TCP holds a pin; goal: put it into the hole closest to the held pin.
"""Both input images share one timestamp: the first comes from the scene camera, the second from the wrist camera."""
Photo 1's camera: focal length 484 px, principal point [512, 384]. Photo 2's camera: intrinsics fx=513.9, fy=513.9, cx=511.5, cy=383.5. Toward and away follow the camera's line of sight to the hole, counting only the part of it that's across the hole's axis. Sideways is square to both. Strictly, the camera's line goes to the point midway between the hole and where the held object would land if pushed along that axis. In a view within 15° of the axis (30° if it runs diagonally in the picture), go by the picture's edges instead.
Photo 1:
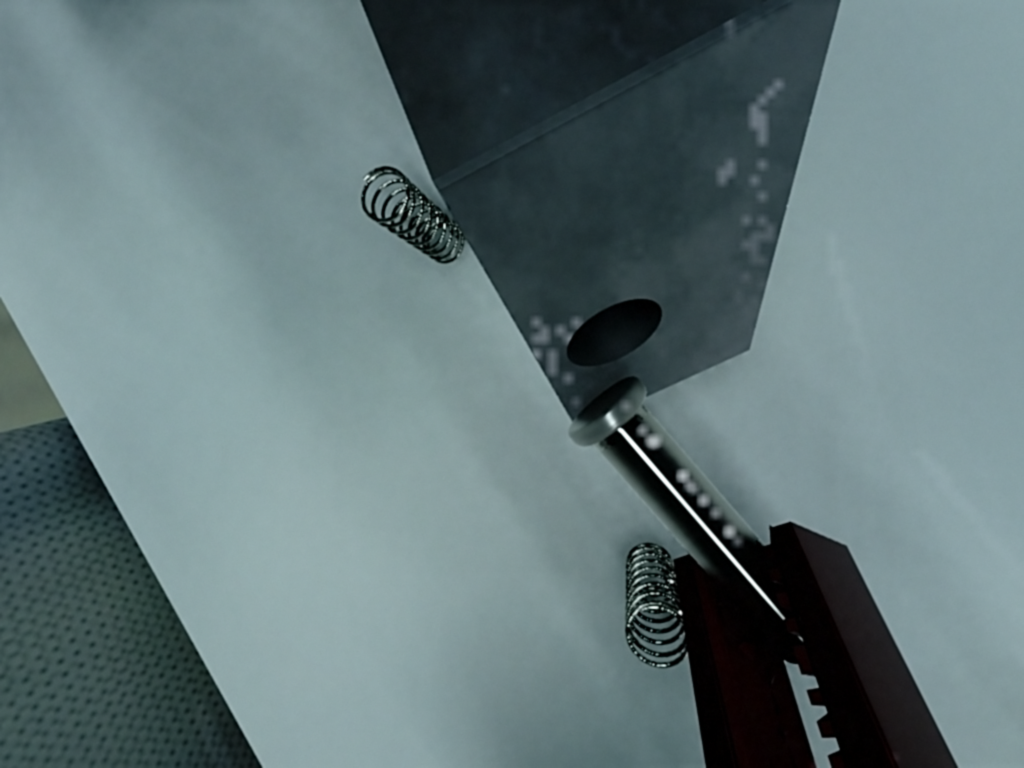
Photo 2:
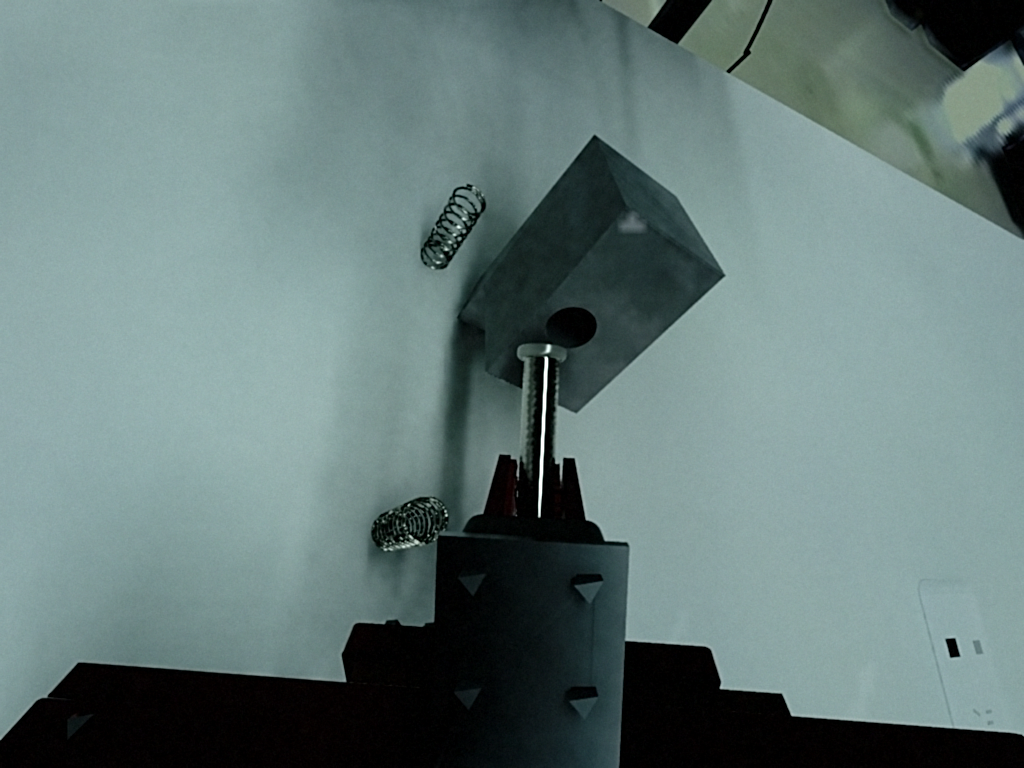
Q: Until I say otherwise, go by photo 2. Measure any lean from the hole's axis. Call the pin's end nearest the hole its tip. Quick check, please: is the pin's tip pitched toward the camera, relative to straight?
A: Yes
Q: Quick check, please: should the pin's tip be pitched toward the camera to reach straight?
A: No
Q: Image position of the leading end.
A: [542, 348]
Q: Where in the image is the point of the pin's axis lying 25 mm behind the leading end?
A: [539, 421]
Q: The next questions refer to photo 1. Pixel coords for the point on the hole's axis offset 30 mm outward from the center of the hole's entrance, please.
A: [702, 492]
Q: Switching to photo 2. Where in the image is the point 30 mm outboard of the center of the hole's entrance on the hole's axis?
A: [582, 389]
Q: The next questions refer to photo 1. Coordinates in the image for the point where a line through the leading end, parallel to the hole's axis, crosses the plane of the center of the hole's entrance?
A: [584, 372]
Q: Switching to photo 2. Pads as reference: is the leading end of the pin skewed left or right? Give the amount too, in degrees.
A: 0.0°
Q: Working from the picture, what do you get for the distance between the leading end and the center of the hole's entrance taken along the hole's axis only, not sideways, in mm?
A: 7.4
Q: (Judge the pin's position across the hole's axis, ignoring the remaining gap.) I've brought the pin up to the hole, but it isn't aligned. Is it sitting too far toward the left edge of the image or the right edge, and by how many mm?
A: The left edge, 10.7 mm
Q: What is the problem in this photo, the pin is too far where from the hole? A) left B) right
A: A
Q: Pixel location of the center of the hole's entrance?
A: [570, 328]
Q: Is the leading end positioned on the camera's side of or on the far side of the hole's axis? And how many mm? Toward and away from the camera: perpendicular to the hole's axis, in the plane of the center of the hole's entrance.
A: 0.5 mm to the far side
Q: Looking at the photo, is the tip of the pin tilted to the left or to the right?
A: To the right.
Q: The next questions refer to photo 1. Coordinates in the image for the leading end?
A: [599, 404]
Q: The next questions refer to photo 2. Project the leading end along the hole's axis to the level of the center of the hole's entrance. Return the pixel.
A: [540, 334]
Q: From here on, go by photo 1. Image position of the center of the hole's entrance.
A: [614, 335]
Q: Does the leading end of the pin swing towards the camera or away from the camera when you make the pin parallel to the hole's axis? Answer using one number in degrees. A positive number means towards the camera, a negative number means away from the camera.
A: -35.4
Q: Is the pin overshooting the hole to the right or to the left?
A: left
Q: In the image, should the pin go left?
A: No
